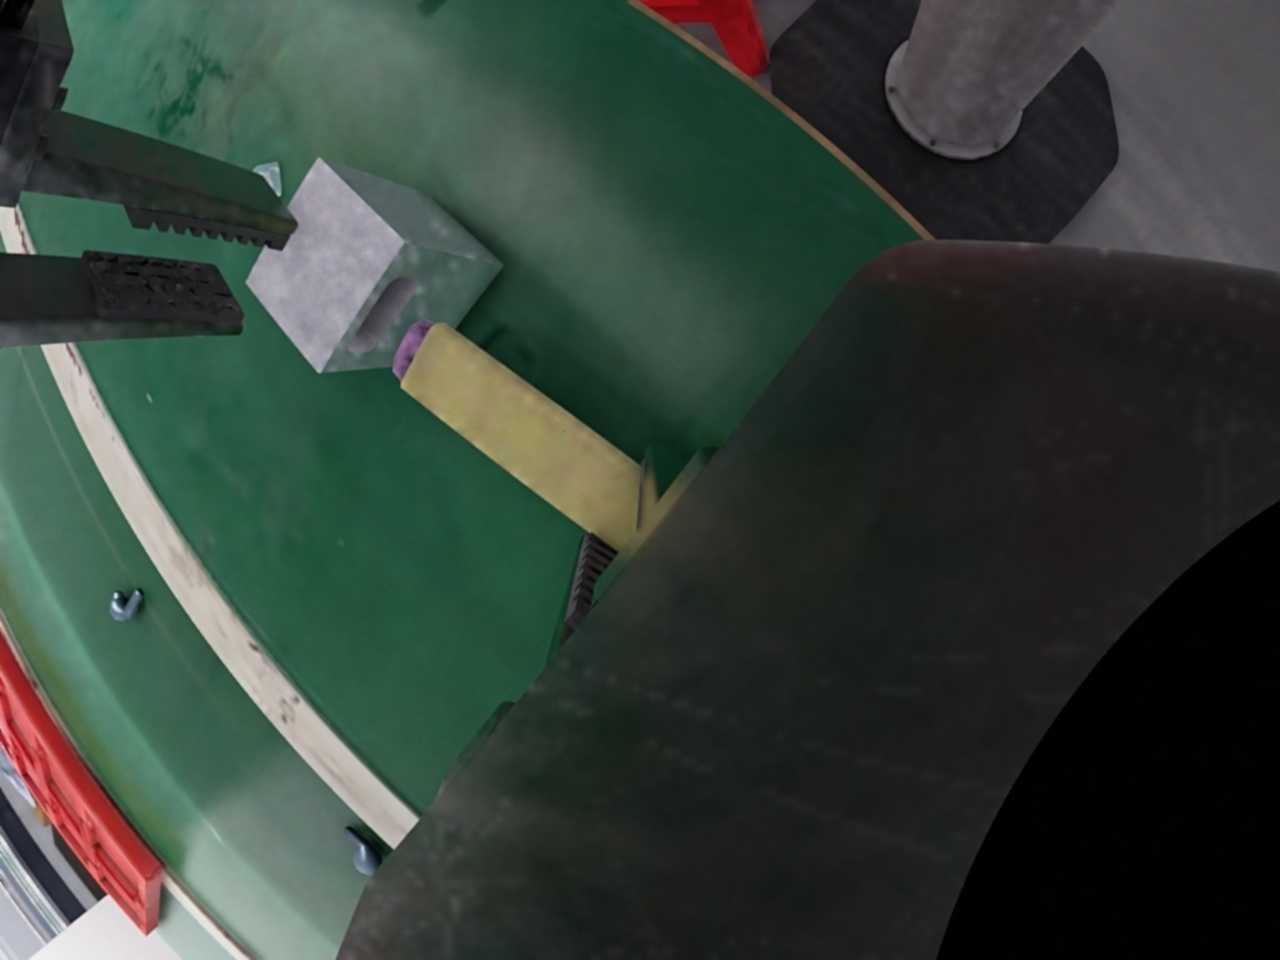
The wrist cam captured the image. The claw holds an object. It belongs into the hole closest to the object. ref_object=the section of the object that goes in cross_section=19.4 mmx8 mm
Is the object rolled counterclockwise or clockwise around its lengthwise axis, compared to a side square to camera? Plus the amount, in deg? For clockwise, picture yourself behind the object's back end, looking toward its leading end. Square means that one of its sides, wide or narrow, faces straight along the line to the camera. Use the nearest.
21° counterclockwise

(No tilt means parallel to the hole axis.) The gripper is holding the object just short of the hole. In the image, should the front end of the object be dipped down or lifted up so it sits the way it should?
up

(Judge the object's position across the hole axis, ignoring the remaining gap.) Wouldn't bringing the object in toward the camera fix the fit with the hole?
No

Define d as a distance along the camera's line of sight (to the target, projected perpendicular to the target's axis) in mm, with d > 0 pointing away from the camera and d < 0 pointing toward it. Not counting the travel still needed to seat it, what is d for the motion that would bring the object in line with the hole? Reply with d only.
2

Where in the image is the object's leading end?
(406, 342)

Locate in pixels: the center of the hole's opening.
(383, 315)

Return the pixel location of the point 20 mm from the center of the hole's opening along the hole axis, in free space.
(430, 365)

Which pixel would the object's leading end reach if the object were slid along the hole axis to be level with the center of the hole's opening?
(379, 314)

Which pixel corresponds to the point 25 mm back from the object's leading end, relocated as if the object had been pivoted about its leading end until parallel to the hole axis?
(470, 409)
